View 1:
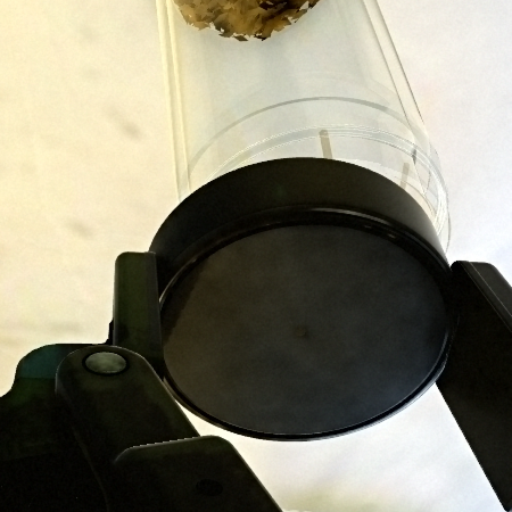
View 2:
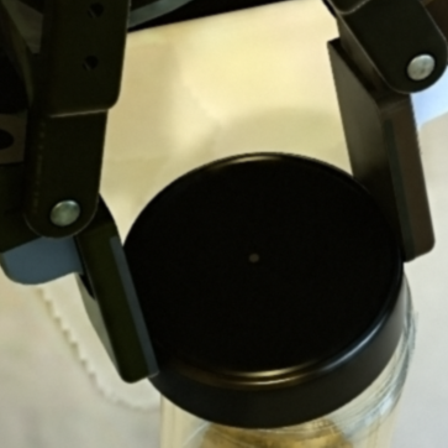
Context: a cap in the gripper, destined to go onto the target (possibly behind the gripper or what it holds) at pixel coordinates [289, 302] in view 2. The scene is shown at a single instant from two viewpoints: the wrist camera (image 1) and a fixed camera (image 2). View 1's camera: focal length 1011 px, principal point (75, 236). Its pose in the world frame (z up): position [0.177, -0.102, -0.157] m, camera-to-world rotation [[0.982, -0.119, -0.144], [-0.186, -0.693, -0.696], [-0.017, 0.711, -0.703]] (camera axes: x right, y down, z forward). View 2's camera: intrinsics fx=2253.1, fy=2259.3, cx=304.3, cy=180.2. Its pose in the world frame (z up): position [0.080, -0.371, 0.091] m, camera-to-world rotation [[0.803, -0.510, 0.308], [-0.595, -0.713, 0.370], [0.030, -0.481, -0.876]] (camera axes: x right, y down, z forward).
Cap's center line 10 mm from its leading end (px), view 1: (297, 319)
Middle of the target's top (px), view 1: (318, 255)
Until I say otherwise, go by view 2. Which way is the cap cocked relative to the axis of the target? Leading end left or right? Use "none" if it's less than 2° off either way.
Right
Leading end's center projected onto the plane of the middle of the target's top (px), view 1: (286, 261)
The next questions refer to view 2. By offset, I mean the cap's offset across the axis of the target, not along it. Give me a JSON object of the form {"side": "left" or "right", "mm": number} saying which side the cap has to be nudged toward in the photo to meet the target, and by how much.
{"side": "right", "mm": 4.1}
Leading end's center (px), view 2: (266, 308)
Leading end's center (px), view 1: (290, 281)
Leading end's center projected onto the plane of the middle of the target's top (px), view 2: (265, 319)
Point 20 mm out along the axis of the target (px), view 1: (338, 347)
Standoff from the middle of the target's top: 4.7 mm
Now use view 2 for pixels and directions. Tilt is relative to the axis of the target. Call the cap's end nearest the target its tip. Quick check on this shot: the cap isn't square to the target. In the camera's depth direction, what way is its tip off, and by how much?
Toward the camera, 7.1°
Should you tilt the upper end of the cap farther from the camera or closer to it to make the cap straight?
closer
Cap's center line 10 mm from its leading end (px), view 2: (261, 277)
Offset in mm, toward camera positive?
3.8 mm
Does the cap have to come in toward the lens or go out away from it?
out
